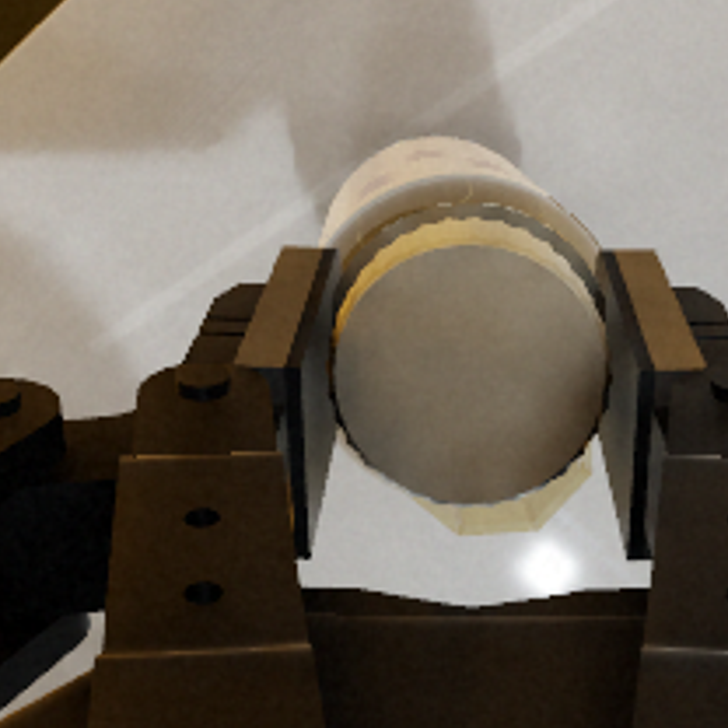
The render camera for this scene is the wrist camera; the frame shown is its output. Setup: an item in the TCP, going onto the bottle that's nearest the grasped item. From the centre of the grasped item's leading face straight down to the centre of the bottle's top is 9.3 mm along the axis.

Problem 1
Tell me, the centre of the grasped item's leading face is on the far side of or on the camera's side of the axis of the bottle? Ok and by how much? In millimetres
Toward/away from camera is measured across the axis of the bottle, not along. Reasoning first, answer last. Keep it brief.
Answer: Leading end at (468, 342), bottle at (494, 443)
Gap along the axis ≈ 9.3 mm
Pushed straight on, it lands at (463, 326)
Its miss has a component of 121.1 px towards the camera
Scale that way ≈ 7.74 px/mm
Offset = 121.1 / 7.74 = 15.6 mm
Answer: camera's side, 15.6 mm
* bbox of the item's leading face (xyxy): [326, 203, 610, 475]
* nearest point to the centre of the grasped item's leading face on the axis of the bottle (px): (500, 466)
